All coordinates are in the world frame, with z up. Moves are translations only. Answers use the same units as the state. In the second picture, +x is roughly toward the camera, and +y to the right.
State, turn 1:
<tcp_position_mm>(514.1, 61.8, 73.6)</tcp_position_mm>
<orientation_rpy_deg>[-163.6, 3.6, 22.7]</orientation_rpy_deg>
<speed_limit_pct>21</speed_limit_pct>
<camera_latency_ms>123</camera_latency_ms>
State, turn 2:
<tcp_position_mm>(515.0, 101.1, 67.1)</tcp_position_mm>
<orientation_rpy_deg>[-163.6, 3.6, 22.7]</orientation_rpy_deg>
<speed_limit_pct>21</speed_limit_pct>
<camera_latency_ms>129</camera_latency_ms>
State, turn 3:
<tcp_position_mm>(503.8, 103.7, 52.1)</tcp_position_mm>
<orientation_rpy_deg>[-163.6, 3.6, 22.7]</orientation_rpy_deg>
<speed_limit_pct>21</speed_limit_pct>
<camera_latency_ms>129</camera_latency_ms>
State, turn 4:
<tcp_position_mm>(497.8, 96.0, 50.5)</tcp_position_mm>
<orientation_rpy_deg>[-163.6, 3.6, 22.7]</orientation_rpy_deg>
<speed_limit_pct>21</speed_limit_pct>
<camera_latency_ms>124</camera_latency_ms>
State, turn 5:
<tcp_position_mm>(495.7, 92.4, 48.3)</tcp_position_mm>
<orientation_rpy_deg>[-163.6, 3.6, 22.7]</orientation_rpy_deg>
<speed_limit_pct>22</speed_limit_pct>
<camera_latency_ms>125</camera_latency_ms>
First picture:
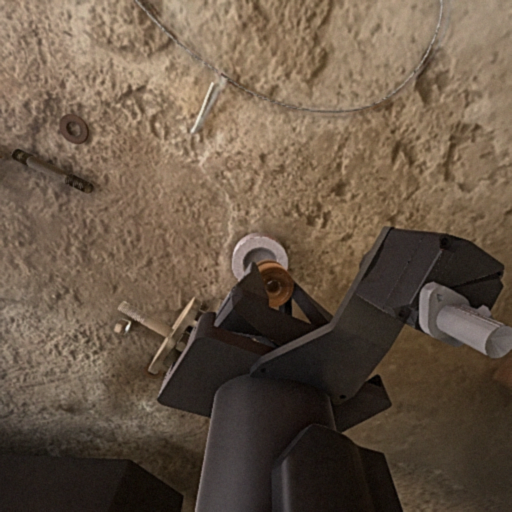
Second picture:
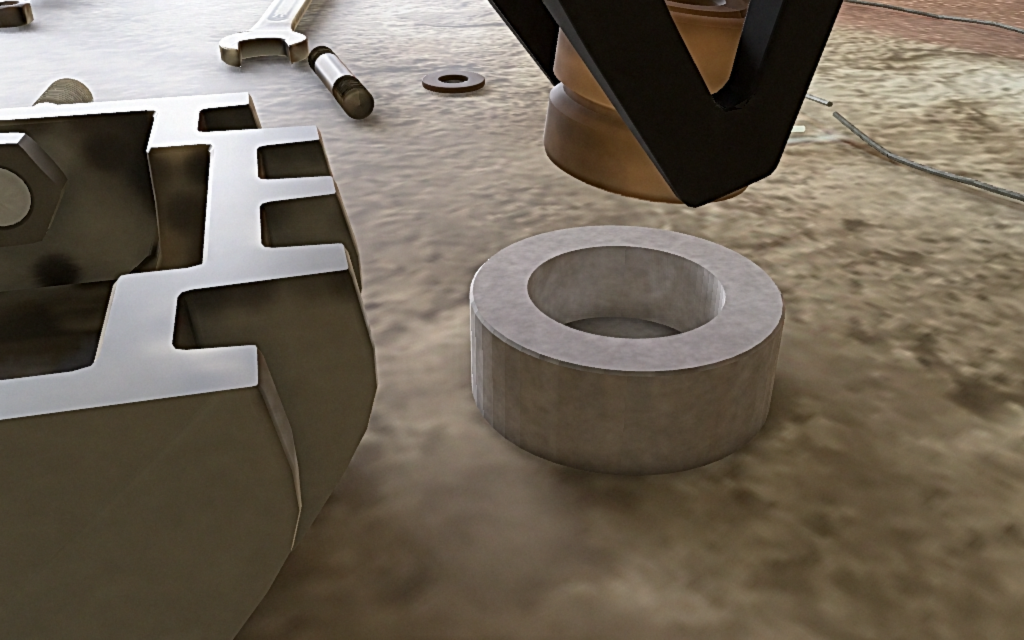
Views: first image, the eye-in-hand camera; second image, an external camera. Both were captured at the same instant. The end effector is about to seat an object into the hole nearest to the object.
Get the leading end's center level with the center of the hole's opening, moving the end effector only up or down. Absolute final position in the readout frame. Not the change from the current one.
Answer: (495.7, 92.4, 23.4)
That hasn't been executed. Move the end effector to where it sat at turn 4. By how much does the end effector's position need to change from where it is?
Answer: (2.1, 3.6, 2.2)
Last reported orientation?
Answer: [-163.6, 3.6, 22.7]
